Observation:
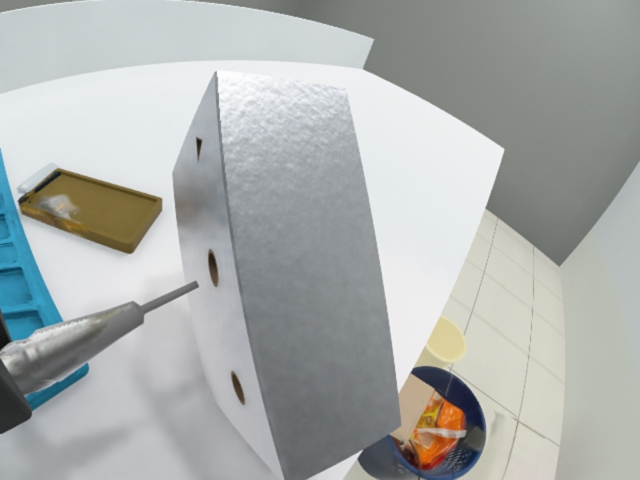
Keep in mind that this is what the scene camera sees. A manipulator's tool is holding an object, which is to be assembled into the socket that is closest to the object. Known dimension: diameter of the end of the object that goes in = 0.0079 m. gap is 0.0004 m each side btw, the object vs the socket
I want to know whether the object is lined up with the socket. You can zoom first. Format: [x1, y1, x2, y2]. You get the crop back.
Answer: [100, 190, 250, 340]
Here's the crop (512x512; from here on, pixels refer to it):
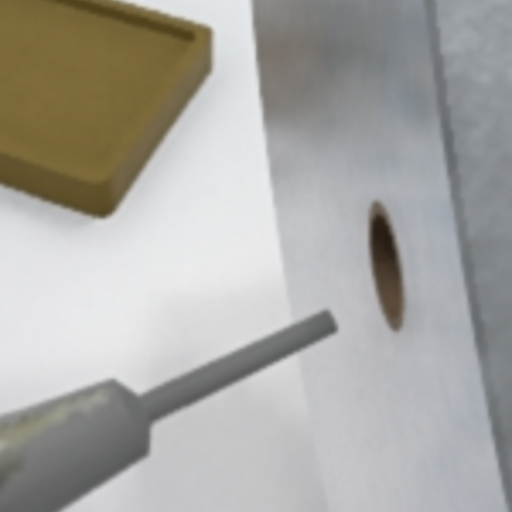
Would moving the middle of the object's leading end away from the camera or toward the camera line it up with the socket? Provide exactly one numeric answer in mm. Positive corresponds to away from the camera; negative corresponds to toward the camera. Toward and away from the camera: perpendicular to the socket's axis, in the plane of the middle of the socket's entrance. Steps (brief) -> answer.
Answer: Leading end at (332, 320), socket at (385, 266)
Gap along the axis ≈ 4.9 mm
Pushed straight in, it lands at (391, 310)
Its miss has a component of 1.9 px away from the camera
Scale that way ≈ 2.82 px/mm
Offset = 1.9 / 2.82 = 0.7 mm
Final answer: -0.7
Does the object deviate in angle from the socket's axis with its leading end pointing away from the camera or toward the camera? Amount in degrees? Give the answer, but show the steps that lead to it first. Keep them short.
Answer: If it were straight, the object would be seen about 80° from end-on
It's seen about 79° from end-on
Its back end leans 80 - 79 = 1° toward the camera, so its leading end points away from the camera
Final answer: away, 1 degree
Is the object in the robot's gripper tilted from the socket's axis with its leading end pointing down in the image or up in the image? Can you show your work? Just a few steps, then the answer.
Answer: Leading end at (332, 320)
20 mm back along its center line: (106, 428)
If it were straight, that would be at (85, 360)
The difference has a component of 69.6 px down in the image
At about 13.48 px/mm, that's 69.6 / 13.48 = 5.2 mm
Its back end leans asin(5.2 / 20) = 15° that way, so its leading end points up in the image
Final answer: up
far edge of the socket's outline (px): (374, 269)
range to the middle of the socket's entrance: 8.8 cm
